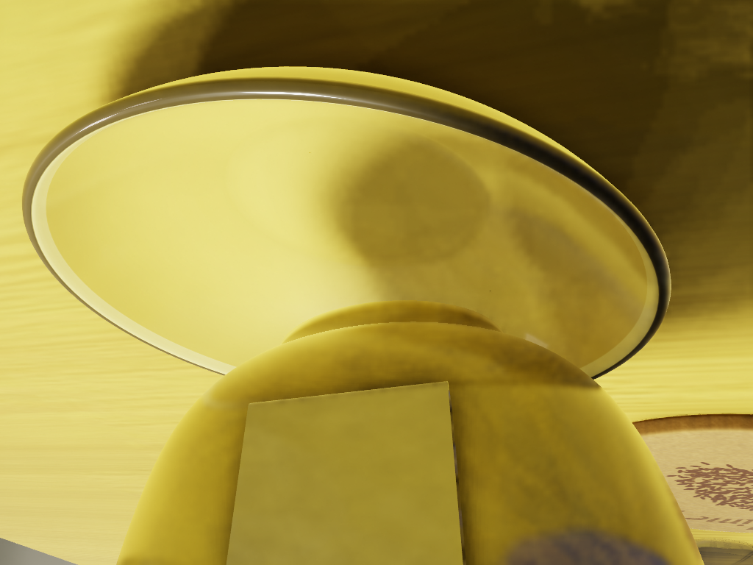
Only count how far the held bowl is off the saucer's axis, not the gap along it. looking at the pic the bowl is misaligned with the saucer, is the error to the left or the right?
to the right

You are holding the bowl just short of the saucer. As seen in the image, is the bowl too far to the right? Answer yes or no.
Yes

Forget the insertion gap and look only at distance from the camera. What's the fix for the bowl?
Move it away from the camera.

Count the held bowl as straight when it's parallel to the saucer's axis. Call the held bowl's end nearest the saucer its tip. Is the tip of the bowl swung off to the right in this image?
No.

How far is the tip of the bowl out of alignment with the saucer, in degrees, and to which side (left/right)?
10 degrees, left

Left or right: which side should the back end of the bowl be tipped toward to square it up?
Left
